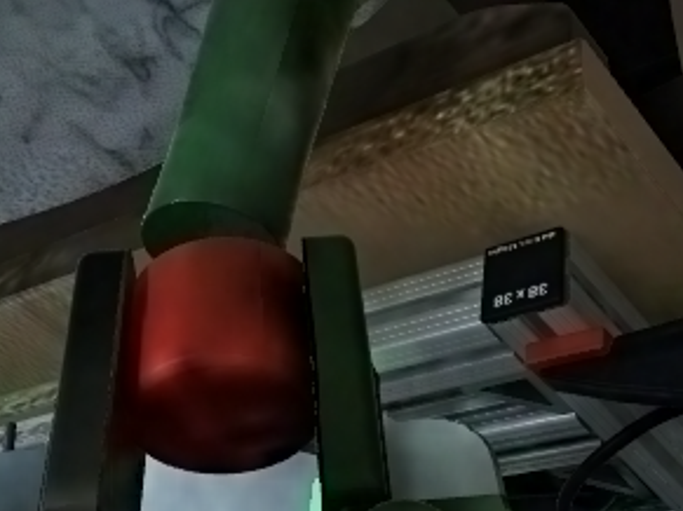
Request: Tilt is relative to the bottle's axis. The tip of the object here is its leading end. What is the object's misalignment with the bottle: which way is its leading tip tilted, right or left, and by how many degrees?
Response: Left, 12 degrees
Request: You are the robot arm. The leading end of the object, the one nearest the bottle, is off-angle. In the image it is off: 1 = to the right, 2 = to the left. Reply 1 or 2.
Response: 2
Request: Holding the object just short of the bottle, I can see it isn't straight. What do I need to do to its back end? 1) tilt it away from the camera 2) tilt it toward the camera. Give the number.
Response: 1
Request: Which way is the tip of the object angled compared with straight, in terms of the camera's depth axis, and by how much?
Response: Away from the camera, 7°
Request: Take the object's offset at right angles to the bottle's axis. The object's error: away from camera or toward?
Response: Toward the camera.
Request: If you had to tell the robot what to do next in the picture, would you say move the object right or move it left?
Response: I'd say move it left.
